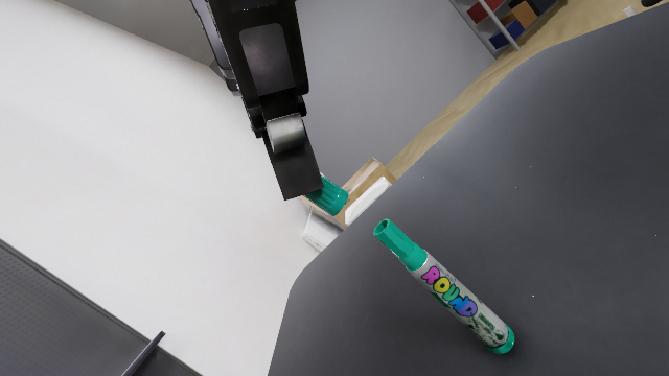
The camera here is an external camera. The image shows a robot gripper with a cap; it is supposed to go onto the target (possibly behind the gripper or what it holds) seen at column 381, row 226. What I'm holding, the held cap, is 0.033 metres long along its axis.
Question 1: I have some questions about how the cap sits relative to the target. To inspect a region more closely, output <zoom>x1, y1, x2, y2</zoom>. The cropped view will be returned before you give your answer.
<zoom>300, 170, 420, 290</zoom>
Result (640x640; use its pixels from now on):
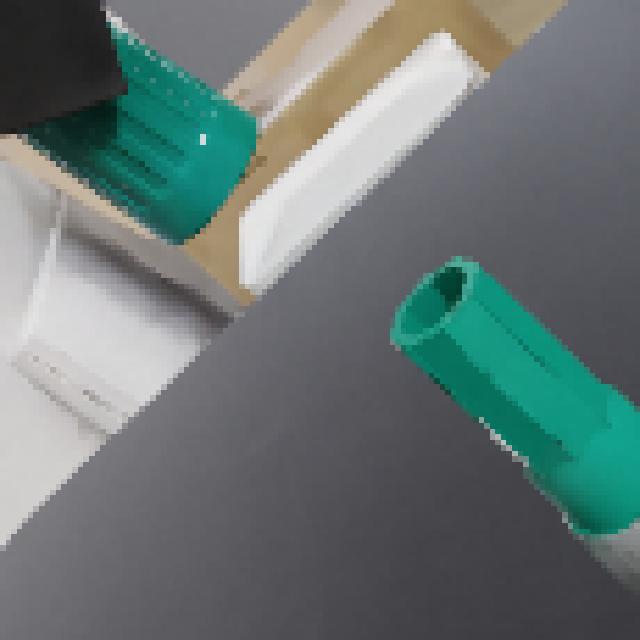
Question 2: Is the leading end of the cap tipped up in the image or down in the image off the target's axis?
Up
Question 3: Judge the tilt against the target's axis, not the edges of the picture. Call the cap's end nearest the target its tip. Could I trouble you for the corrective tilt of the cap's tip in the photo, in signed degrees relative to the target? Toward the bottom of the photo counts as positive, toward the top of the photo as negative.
+8°
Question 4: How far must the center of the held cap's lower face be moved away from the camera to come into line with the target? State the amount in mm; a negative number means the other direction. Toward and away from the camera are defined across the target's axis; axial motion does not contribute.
-5.8
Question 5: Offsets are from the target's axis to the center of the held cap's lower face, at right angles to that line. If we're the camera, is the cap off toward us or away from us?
away from us
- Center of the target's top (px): x=432, y=302
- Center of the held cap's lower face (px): x=213, y=180
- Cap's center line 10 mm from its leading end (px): x=141, y=131
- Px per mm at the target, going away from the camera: 3.8
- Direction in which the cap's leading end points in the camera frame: [0.80, 0.56, 0.22]
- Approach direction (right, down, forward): [0.72, 0.68, 0.17]
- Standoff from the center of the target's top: 26.0 mm
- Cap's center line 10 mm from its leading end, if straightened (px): x=148, y=120
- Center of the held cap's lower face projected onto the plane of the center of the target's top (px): x=375, y=332
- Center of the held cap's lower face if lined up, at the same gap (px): x=265, y=143
